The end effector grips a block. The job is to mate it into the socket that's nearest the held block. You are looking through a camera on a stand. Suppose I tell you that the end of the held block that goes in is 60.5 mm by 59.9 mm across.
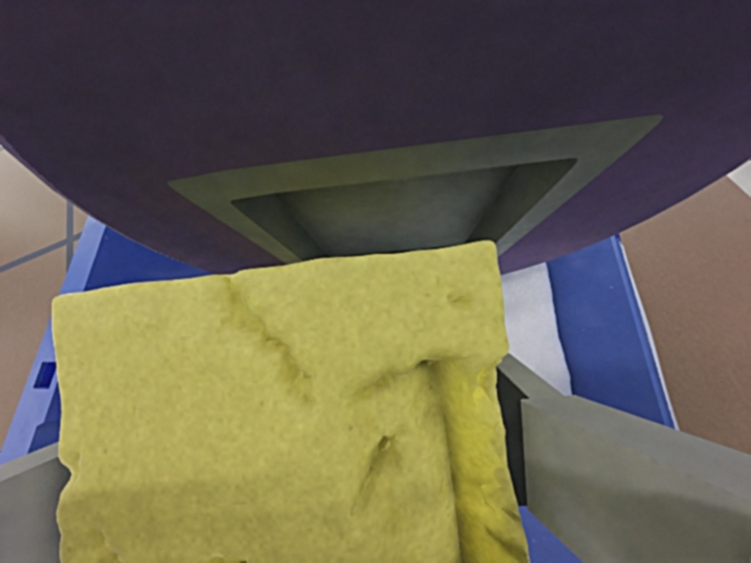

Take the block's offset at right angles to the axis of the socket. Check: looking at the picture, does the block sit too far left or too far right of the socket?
Too far left

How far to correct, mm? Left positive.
-20.8 mm

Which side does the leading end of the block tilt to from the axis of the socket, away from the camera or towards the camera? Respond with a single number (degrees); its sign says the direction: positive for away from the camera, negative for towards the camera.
-12

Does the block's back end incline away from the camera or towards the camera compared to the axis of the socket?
away

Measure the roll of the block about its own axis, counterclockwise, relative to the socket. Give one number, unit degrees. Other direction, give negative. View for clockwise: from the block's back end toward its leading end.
-2

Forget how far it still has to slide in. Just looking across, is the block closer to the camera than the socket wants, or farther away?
closer

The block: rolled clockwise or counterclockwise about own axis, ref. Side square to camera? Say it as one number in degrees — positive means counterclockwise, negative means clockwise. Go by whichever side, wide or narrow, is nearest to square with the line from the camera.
16

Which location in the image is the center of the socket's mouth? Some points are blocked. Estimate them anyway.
(395, 249)

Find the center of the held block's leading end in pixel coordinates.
(325, 277)

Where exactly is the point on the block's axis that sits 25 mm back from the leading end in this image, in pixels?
(336, 374)

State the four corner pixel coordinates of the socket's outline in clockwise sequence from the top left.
(224, 199), (586, 154), (468, 270), (329, 282)

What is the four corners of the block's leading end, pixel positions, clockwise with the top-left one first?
(40, 291), (499, 230), (422, 272), (275, 291)

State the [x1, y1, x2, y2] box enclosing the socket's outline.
[224, 154, 586, 282]

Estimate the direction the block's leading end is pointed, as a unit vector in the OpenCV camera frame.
[-0.12, -0.99, 0.05]

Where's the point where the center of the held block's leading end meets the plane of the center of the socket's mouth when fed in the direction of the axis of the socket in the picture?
(325, 236)

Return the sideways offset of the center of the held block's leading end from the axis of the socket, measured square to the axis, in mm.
23.4
